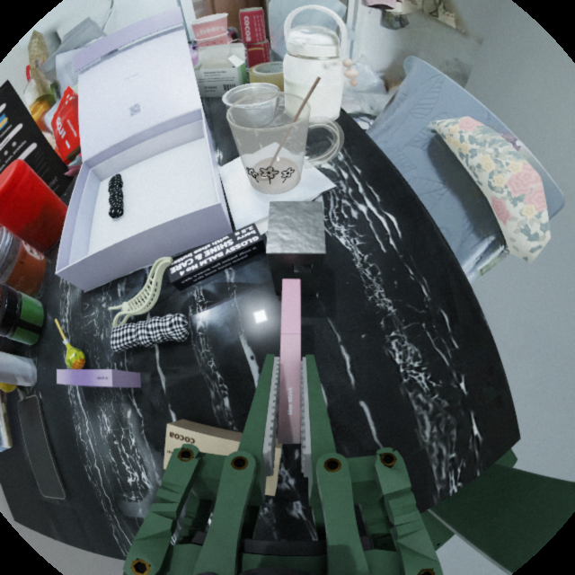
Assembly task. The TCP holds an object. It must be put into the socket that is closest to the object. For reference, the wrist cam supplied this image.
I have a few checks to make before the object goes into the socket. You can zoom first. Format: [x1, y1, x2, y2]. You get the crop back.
[240, 240, 360, 360]
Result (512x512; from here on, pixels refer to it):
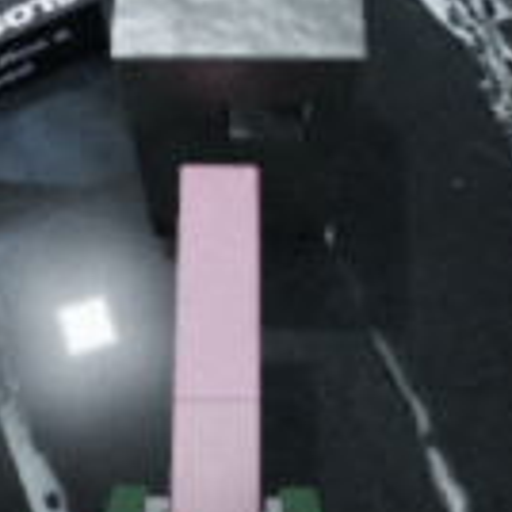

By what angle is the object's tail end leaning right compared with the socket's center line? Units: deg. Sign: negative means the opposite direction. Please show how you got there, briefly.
Leading end at (218, 184)
50 mm back along its center line: (215, 459)
If it were straight, that would be at (213, 471)
The difference has a component of 3.0 px right
At about 6.32 px/mm, that's 3.0 / 6.32 = 0.5 mm
Its tail end leans asin(0.5 / 50) = 1° that way, so its leading end points left
Answer: 1

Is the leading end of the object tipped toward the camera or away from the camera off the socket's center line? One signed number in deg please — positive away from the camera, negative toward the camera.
10
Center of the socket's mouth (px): (266, 121)
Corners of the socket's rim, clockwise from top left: (223, 102), (309, 103), (305, 138), (225, 137)
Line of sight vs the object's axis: 58°
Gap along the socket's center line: 12.5 mm
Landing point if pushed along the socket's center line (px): (219, 120)
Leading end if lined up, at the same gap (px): (266, 185)
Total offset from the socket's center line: 8.3 mm
